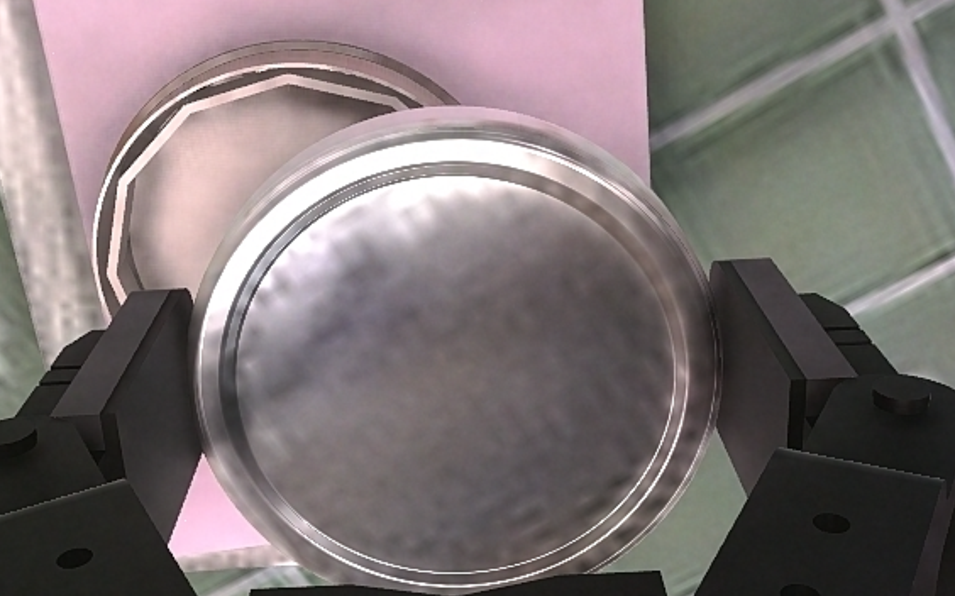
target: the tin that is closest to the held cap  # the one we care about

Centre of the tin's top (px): (304, 269)
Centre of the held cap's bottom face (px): (453, 357)
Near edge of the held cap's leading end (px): (484, 106)
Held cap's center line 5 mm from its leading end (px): (453, 374)
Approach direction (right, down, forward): [0.00, -0.42, 0.91]
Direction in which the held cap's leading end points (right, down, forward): [0.01, -0.34, 0.94]
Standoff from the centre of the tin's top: 27.6 mm
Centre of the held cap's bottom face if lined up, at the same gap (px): (284, 359)
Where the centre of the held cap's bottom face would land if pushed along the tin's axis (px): (450, 267)
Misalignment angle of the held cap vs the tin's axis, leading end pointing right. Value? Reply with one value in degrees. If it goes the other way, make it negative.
1
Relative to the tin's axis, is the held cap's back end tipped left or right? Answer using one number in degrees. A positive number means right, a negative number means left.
-1
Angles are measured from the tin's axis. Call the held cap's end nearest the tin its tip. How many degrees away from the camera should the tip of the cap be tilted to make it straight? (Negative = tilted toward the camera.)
-5°
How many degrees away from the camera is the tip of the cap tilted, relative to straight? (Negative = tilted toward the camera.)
5°
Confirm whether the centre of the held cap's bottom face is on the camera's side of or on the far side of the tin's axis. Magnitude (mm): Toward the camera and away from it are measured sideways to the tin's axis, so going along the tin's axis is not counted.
2.5 mm to the camera's side
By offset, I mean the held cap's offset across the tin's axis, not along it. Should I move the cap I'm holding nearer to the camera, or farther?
I should move it farther.
